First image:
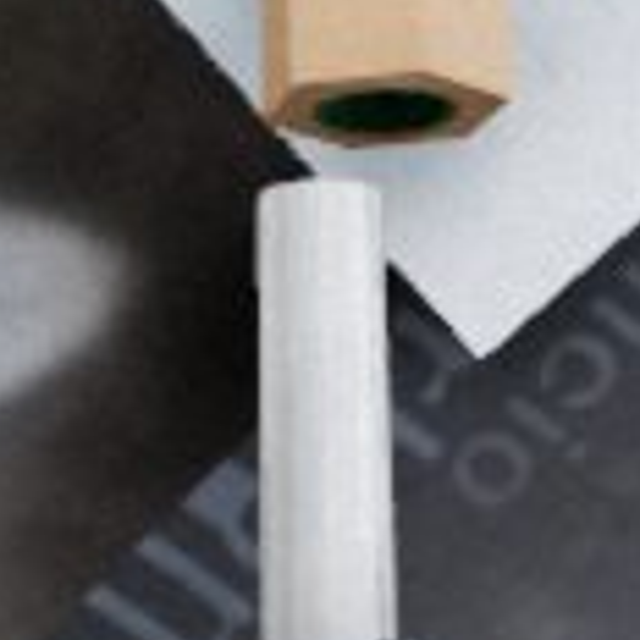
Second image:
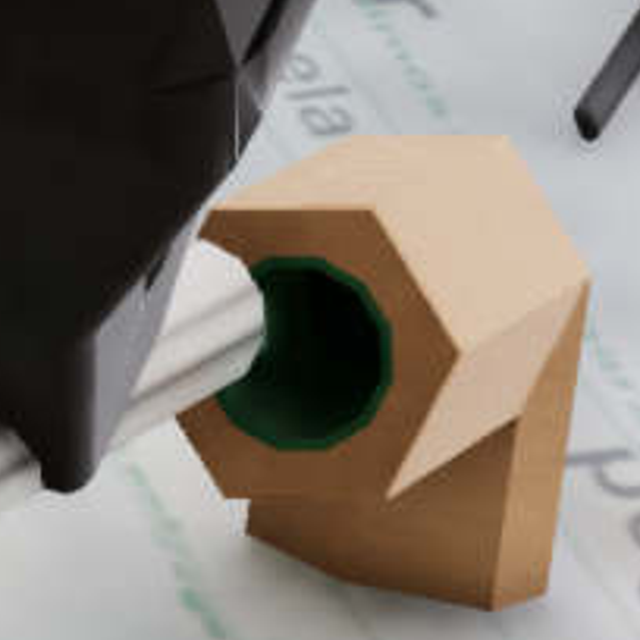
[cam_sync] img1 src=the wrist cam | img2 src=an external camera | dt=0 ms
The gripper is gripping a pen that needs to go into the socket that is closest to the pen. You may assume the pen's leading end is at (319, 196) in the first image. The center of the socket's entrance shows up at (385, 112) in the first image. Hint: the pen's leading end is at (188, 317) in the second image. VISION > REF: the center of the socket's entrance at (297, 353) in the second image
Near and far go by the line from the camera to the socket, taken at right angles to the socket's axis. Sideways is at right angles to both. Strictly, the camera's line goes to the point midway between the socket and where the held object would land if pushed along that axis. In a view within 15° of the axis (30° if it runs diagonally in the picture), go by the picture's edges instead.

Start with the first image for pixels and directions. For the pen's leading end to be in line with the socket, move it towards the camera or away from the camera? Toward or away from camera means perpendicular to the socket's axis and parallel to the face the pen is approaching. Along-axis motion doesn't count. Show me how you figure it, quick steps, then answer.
The first image: leading end at (319, 196), socket at (385, 112)
The second image: leading end at (188, 317), socket at (297, 353)
Let g be the gap along the axis, d the offset away from the first image's camera, and s the offset to the right in the first image
s ≈ -5.6 mm
In the first image it looks 6.6 mm out along the axis: 0.95 g + 0.31 d + 0.01 s = 6.6
In the second image it looks -5.4 mm across the axis (down is positive): 0.73 d + 0.68 s = -5.4
Solving: g = 7.7 mm, d = -2.2 mm
So: Away

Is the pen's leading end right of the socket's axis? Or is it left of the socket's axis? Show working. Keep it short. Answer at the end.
Leading end at (319, 196), socket at (385, 112)
Gap along the axis ≈ 7.8 mm
Pushed straight in, it lands at (318, 106)
Its miss has a component of 66.9 px left
Scale that way ≈ 11.92 px/mm
Offset = 66.9 / 11.92 = 5.6 mm
So: Left

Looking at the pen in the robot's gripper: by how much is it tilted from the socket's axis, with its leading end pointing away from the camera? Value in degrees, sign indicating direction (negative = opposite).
0

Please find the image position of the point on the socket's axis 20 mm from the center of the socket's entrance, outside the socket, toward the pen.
(392, 347)

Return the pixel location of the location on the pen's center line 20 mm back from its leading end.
(325, 442)

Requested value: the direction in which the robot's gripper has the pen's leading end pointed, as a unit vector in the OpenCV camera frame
[-0.02, -0.96, 0.27]

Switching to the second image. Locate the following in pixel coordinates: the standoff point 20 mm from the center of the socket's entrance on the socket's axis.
(214, 401)

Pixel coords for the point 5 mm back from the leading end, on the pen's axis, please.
(167, 328)

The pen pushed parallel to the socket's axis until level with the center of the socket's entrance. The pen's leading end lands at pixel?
(220, 299)
